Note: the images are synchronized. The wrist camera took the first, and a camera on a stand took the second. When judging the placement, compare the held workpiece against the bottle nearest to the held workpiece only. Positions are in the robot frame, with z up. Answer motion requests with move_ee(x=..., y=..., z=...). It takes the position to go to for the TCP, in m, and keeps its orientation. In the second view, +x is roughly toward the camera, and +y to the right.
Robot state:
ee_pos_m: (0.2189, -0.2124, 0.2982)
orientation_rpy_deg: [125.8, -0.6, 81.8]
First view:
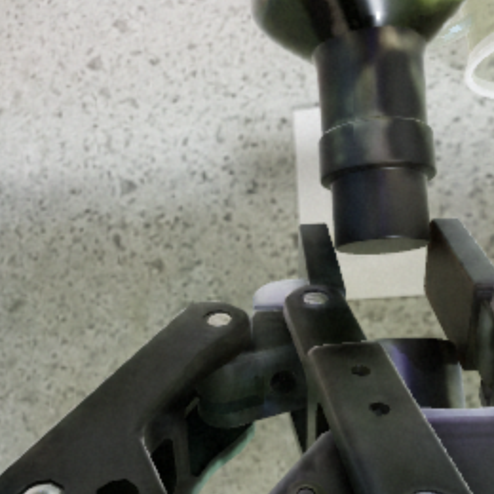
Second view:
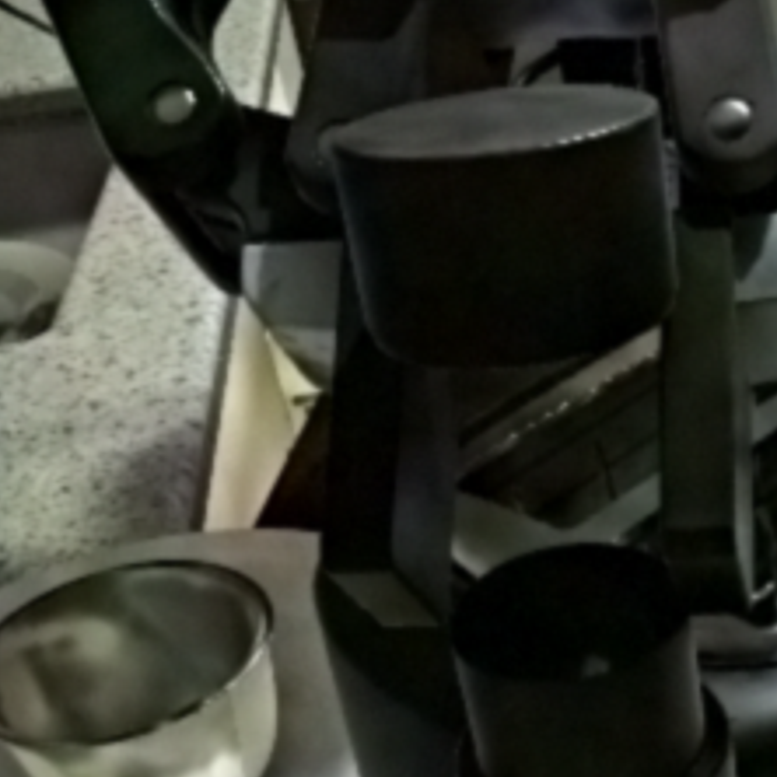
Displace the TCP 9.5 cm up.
move_ee(x=0.2189, y=-0.2124, z=0.3932)
